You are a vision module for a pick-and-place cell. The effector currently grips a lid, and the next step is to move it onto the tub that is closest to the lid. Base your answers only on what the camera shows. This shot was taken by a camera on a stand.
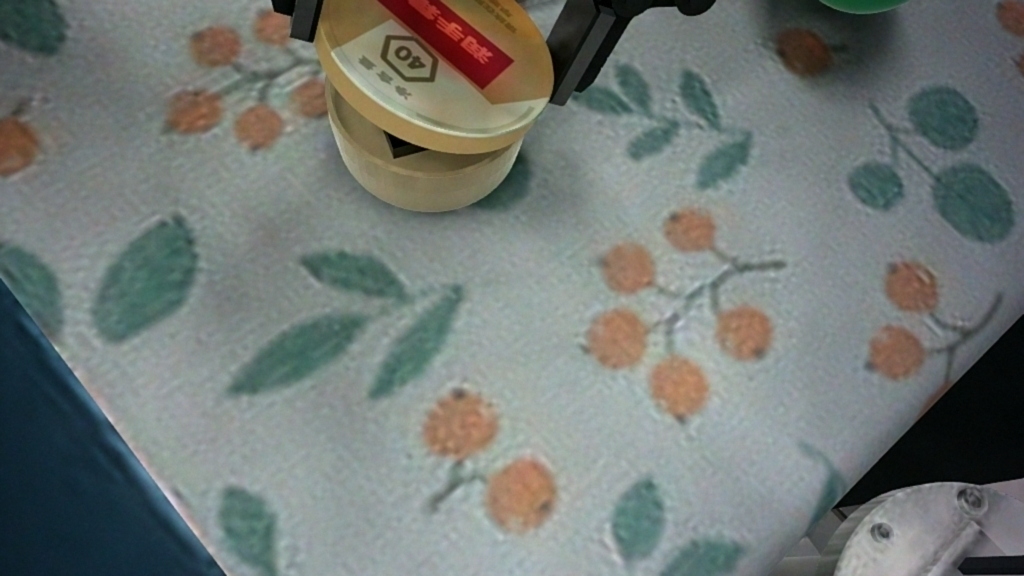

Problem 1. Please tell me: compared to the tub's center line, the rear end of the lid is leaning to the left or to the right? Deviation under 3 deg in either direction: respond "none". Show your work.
Bottom at (433, 59)
10 mm back along its center line: (443, 35)
If it were straight, that would be at (434, 37)
The difference has a component of 9.7 px to the right
At about 3.34 px/mm, that's 9.7 / 3.34 = 2.9 mm
Its rear end leans asin(2.9 / 10) = 17° that way, so its bottom points to the left
Answer: Right

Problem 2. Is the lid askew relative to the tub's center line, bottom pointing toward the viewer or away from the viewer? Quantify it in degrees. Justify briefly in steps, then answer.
Bottom at (433, 59)
10 mm back along its center line: (443, 35)
If it were straight, that would be at (434, 37)
The difference has a component of 4.2 px away from the viewer
At about 2.69 px/mm, that's 4.2 / 2.69 = 1.6 mm
Its rear end leans asin(1.6 / 10) = 9° that way, so its bottom points toward the viewer
Answer: 9 deg toward

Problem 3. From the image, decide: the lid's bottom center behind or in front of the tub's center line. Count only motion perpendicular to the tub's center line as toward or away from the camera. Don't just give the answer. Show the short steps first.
Bottom at (433, 59), tub at (430, 86)
Gap along the axis ≈ 13.2 mm
Pushed straight on, it lands at (432, 85)
Its miss has a component of 1.5 px away from the viewer
Scale that way ≈ 2.54 px/mm
Offset = 1.5 / 2.54 = 0.6 mm
Answer: Behind

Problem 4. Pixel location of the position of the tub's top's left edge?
(323, 80)

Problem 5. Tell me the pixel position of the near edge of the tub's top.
(427, 178)

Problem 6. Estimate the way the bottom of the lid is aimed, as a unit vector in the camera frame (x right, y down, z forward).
[-0.39, 0.48, 0.79]

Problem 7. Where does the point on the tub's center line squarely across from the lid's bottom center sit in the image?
(430, 60)
